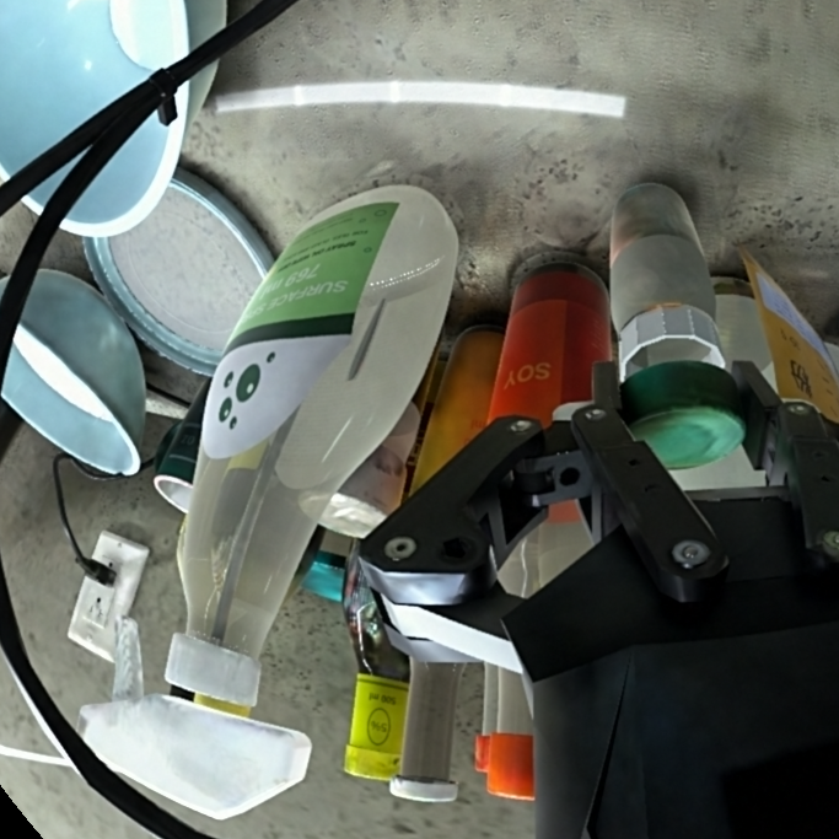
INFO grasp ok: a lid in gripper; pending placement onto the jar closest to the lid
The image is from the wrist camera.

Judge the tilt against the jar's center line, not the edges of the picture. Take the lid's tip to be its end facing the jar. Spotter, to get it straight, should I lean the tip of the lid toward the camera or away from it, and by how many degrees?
Away from the camera, 4°

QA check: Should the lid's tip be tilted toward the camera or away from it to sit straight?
The tip should be tilted 4° away from the camera.

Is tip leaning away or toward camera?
toward
